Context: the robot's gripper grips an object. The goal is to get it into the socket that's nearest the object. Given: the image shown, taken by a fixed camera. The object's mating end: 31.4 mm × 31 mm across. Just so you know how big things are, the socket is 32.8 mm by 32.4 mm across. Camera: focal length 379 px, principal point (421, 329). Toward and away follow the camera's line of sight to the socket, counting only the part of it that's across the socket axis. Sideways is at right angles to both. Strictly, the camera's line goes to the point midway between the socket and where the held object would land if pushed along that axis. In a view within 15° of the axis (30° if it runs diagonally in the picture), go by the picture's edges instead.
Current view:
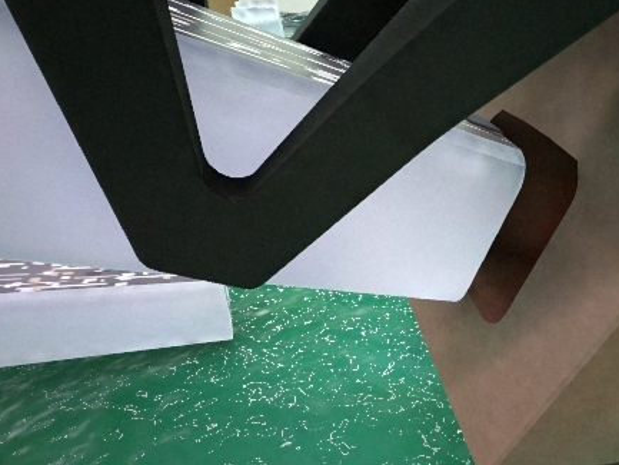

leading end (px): (458, 204)
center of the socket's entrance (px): (494, 216)
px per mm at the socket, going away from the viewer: 2.9
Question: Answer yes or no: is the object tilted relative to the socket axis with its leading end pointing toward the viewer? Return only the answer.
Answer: no
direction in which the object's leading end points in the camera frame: [0.89, 0.05, 0.46]
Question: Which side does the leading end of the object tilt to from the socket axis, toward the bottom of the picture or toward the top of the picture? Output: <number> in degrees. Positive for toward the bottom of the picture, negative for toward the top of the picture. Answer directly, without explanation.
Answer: 1
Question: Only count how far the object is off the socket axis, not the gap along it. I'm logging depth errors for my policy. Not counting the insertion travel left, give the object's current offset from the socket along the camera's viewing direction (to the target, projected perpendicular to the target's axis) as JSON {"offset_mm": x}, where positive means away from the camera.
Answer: {"offset_mm": 7}
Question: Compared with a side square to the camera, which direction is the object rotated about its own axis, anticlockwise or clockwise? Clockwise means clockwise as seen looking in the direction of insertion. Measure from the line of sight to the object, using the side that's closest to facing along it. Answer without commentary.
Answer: clockwise
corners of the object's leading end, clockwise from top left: (461, 99), (538, 157), (456, 311), (411, 231)
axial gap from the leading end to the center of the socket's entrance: 5 mm
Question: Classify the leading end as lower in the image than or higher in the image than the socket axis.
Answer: higher
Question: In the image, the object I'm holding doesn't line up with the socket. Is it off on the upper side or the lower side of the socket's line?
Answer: upper
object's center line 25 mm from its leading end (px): (337, 175)
